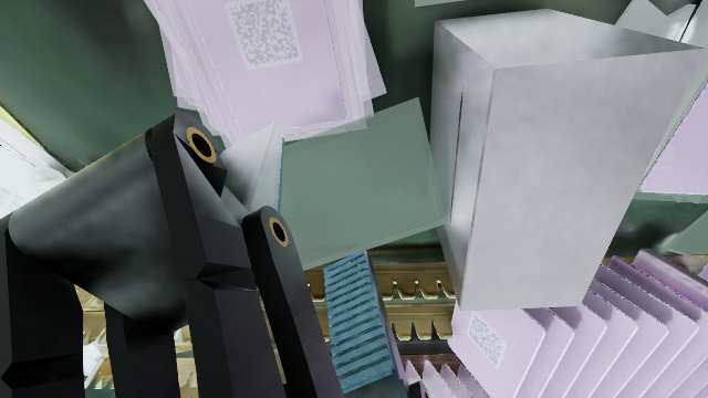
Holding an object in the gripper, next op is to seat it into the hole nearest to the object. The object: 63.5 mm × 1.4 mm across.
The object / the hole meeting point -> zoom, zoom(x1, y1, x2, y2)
zoom(210, 10, 510, 310)
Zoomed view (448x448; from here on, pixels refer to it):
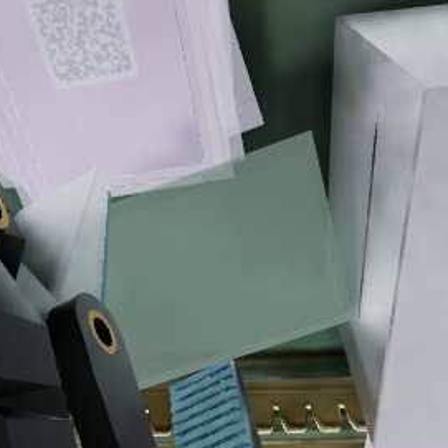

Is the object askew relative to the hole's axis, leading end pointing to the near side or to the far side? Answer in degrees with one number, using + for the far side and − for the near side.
-0.1

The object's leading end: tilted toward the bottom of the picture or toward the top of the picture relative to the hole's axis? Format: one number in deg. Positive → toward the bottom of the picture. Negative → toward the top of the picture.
-15.0

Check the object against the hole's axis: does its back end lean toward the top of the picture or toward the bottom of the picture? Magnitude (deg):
Down, 15.0°

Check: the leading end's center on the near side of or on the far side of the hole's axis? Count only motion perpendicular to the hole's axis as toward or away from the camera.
Far side

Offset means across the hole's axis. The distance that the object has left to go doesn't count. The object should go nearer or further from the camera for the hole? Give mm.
Nearer, 5.4 mm.

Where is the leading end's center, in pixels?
(335, 236)

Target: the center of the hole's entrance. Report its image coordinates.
(366, 234)

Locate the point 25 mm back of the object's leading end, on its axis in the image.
(250, 265)

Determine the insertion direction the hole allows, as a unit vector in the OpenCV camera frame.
[0.99, -0.07, -0.07]

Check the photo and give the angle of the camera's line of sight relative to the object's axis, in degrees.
80.4°

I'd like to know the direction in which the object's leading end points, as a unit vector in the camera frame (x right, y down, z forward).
[0.94, -0.33, -0.09]

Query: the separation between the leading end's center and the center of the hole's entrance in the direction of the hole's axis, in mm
7.3 mm

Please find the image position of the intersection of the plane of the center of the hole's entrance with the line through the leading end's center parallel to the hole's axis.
(361, 234)
